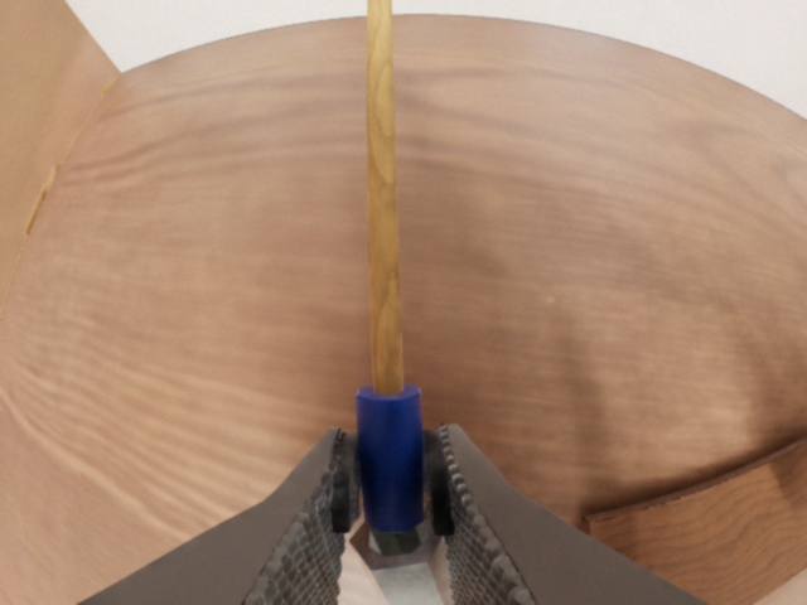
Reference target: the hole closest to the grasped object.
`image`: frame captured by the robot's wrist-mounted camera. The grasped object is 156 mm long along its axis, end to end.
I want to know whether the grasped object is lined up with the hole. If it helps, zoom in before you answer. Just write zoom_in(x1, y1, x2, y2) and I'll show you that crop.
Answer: zoom_in(230, 275, 560, 605)
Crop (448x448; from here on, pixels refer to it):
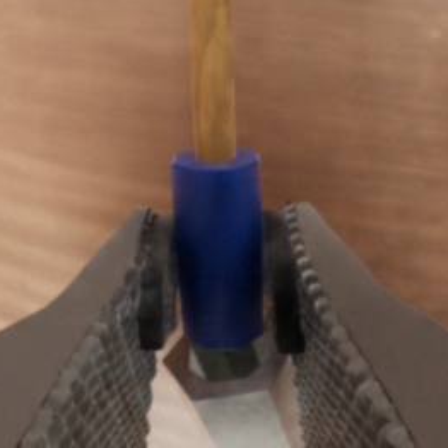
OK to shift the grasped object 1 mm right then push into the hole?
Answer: No. That move goes the wrong way. Tilt the grasped object's tail end 14° left and 6° towards the camera, pivoting on its leading end. Move the grasped object 1 mm left. Then slide it straight in.
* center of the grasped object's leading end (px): [223, 329]
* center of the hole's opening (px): [229, 350]
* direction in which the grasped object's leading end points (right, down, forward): [0.03, 1.00, 0.03]
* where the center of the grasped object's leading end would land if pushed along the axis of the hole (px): [231, 349]
